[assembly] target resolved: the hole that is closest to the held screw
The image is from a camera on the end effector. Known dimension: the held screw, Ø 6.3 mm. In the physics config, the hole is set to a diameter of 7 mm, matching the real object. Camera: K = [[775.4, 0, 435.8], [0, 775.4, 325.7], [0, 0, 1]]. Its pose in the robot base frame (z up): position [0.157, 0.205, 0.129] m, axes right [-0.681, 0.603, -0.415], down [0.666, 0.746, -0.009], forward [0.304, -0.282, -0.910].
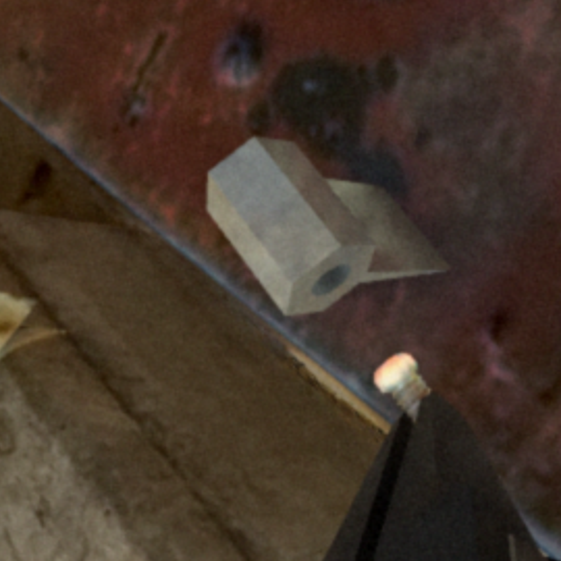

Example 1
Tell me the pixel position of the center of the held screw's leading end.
(387, 362)

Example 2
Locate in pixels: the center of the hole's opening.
(331, 280)

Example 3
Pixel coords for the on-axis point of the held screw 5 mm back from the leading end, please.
(409, 389)

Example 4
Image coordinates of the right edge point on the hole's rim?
(350, 266)

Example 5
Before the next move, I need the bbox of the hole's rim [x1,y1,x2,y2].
[311, 264, 350, 296]

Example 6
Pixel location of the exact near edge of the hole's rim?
(325, 272)

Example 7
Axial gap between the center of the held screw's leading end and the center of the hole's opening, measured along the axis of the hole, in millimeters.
16.5 mm

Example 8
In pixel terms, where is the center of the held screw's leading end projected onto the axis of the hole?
(395, 363)

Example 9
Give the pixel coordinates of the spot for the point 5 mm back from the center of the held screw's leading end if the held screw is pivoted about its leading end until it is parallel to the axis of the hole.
(408, 389)

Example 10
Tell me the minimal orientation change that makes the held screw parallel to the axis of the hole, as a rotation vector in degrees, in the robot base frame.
[6, 0, 2]

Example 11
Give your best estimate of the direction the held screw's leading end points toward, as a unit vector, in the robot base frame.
[-0.04, -0.99, 0.11]

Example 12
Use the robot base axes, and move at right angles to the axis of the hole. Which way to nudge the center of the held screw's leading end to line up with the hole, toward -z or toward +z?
-z

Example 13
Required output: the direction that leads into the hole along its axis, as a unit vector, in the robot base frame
[0.00, -1.00, 0.00]

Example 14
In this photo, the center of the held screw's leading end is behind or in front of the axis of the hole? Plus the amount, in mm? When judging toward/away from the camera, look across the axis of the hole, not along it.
In front, 2.8 mm
